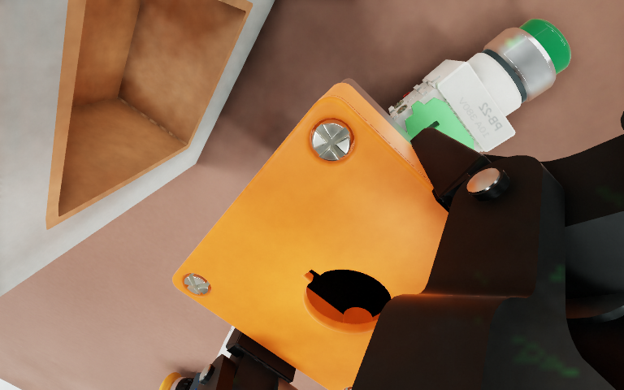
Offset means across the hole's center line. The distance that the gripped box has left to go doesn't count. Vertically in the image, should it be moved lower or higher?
Lower
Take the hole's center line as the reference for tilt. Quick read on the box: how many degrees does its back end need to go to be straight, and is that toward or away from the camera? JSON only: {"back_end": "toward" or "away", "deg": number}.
{"back_end": "toward", "deg": 1.7}
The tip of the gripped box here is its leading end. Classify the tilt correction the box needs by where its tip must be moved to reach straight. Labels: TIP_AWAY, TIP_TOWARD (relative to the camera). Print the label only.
TIP_AWAY
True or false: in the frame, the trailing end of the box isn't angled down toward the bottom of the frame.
False
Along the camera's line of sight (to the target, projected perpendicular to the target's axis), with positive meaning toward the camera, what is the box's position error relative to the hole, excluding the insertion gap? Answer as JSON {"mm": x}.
{"mm": 9}
